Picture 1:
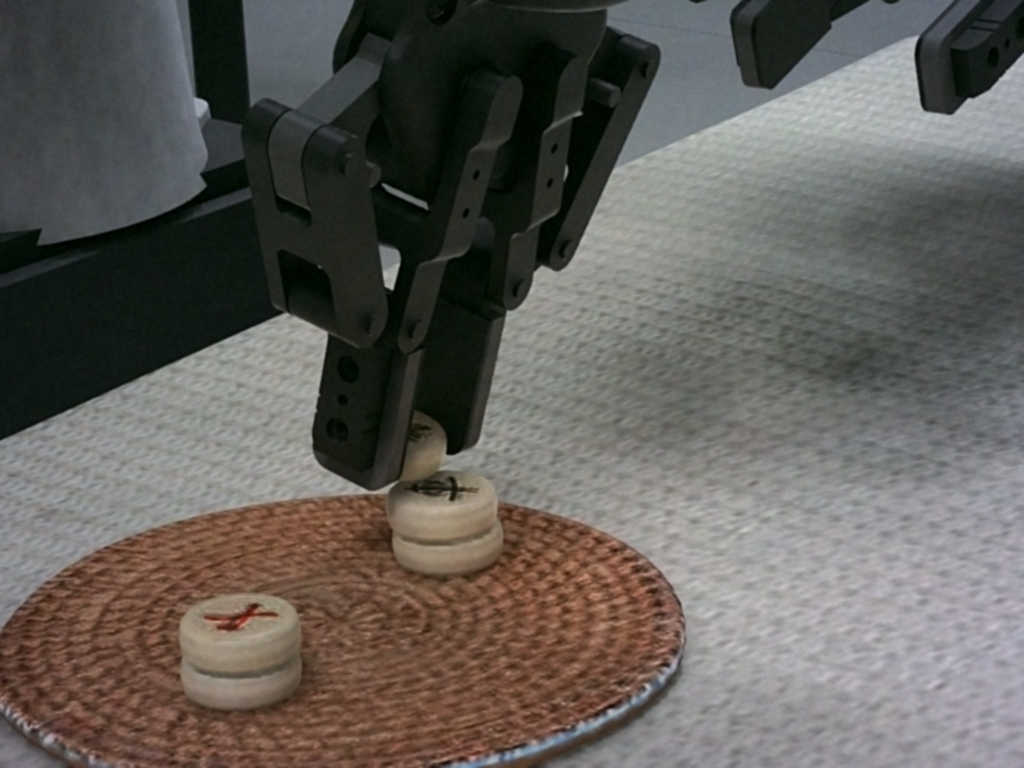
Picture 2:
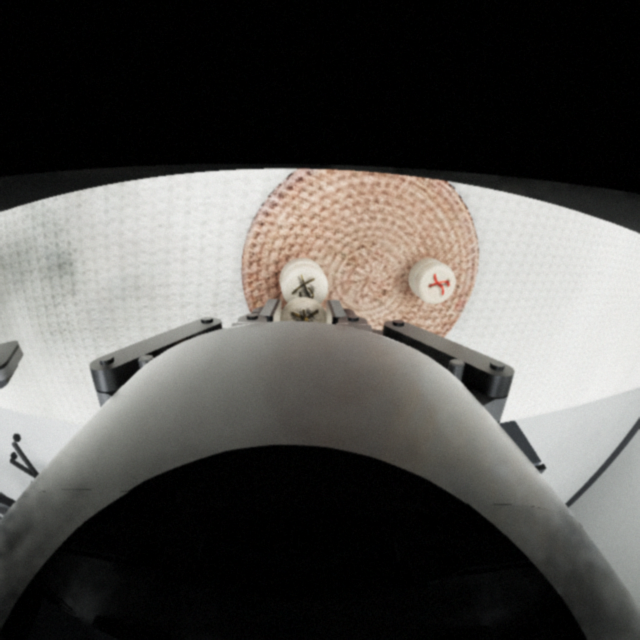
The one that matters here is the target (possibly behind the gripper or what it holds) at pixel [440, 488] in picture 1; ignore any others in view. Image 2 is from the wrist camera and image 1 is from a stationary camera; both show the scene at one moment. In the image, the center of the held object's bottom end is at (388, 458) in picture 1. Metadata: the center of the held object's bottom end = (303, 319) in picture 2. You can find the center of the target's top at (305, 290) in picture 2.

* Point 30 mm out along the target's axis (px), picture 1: (433, 370)
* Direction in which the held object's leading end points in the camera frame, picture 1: [-0.19, 0.89, 0.42]
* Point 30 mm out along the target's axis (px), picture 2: (308, 317)
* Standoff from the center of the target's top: 4.4 mm
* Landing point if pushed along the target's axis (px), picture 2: (303, 315)
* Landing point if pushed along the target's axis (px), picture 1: (389, 475)
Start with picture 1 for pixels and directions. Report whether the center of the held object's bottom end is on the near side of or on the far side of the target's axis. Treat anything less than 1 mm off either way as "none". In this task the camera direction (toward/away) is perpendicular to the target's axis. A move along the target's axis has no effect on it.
Far side
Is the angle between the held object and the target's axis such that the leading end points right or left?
Left
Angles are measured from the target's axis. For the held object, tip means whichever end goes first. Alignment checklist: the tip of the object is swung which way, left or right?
left
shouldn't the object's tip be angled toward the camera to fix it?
yes
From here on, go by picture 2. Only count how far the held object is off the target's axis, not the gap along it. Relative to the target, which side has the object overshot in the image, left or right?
Left
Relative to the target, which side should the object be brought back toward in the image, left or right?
Right
